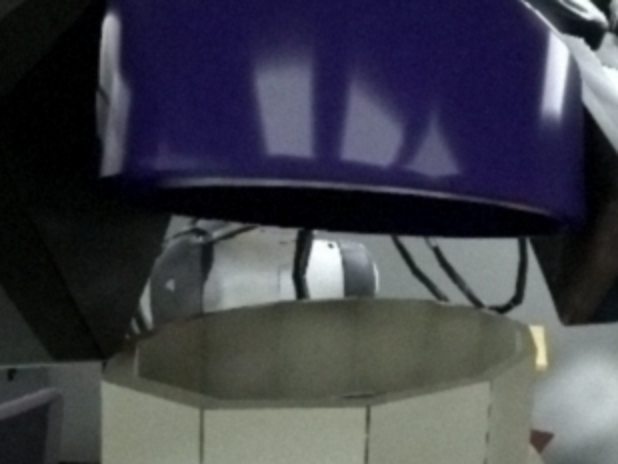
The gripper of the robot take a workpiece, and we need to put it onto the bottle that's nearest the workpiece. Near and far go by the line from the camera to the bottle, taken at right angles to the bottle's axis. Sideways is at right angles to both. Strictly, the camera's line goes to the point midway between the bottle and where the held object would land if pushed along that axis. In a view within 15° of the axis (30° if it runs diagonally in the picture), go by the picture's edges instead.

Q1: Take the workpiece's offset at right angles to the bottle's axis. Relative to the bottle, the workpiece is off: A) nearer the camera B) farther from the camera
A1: B

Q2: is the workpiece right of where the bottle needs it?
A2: yes

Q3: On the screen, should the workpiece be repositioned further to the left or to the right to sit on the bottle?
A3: It should be repositioned further to the left.

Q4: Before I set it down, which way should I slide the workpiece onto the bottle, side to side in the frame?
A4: Left

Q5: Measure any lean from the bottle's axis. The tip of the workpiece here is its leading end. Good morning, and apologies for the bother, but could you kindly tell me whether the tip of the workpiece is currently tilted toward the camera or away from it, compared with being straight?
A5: Toward

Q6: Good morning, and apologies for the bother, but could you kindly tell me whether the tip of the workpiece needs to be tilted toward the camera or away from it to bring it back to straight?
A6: Away

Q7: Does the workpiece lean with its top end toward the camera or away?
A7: away
